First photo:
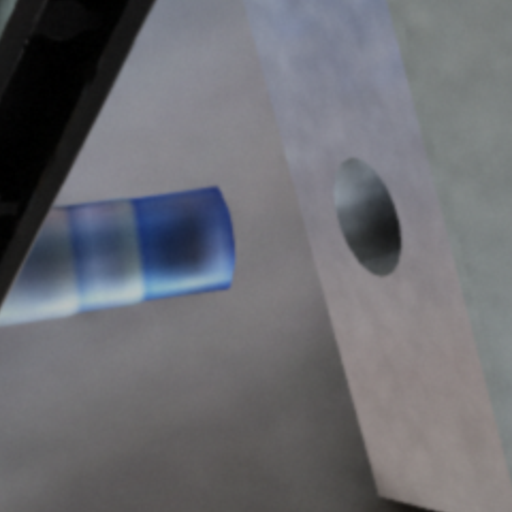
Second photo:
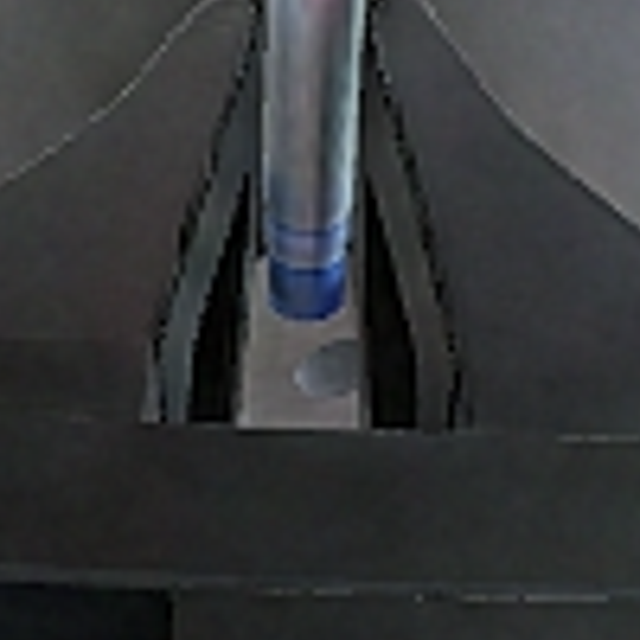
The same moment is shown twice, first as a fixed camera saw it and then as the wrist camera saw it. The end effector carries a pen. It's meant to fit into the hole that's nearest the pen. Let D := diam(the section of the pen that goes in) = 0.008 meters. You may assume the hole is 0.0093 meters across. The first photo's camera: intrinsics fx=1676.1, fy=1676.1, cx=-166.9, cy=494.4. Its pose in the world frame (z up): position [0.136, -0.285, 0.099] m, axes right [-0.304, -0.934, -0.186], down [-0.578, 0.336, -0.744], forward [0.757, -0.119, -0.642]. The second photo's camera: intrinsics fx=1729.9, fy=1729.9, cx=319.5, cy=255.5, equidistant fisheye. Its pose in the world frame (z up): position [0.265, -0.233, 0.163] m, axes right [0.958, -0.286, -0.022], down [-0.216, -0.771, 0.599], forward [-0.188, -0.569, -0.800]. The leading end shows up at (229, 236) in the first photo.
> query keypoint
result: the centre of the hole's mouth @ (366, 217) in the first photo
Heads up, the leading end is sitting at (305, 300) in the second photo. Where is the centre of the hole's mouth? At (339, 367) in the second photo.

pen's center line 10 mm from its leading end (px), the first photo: (93, 256)
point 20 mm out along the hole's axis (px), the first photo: (124, 303)
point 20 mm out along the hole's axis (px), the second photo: (282, 216)
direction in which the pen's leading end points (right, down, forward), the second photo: [-0.03, 0.79, 0.61]
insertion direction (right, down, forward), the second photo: [0.29, 0.77, 0.57]
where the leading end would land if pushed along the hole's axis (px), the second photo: (337, 384)
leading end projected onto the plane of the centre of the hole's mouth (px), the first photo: (368, 188)
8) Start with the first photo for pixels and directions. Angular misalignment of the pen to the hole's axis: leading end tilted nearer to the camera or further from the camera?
nearer
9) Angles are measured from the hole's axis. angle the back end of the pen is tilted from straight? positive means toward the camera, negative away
-14.4°
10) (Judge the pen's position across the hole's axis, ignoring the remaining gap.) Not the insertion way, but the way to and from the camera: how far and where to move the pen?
1.7 mm farther from the camera
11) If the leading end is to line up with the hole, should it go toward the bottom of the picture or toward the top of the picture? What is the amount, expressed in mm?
down, 2.0 mm
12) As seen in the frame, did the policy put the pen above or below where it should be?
Above
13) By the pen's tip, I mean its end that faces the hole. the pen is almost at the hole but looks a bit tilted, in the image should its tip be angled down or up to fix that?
its tip should be angled up.
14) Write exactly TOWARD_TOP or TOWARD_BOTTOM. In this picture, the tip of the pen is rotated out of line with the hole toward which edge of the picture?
TOWARD_BOTTOM
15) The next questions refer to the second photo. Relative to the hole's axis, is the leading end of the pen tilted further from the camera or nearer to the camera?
further
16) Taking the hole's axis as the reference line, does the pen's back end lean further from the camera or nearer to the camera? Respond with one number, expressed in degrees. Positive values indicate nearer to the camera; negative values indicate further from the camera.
5.4
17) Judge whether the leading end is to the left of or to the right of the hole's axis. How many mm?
left, 0.8 mm
